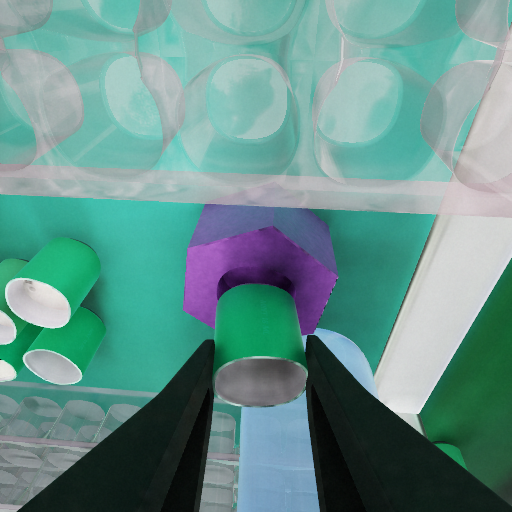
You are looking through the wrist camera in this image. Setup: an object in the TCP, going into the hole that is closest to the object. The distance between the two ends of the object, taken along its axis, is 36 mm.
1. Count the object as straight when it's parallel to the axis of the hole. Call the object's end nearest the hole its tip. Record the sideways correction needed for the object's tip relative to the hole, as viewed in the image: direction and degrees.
Right, 7°
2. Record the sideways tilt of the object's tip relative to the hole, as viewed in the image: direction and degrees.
Left, 7°
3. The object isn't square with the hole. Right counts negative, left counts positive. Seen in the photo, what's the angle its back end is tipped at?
-7°
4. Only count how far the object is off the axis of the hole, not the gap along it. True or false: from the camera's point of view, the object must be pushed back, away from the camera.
False
